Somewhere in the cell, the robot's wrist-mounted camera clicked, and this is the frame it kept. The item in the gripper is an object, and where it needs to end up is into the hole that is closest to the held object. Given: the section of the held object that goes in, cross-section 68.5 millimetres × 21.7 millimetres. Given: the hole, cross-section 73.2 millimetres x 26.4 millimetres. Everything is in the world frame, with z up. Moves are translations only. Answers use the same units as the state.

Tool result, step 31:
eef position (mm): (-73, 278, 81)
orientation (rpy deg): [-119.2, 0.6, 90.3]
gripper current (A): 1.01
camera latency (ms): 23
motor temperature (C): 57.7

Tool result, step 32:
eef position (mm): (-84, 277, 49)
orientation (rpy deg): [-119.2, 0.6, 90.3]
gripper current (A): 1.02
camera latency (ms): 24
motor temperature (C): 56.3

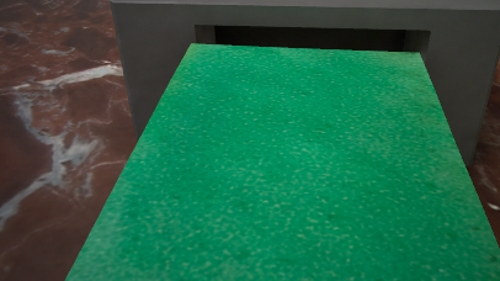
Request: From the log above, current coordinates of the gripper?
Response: (-84, 277, 49)

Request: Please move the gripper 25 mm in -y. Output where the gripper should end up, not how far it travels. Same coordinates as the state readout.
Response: (-84, 252, 49)

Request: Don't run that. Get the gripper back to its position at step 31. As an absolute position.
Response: (-73, 278, 81)
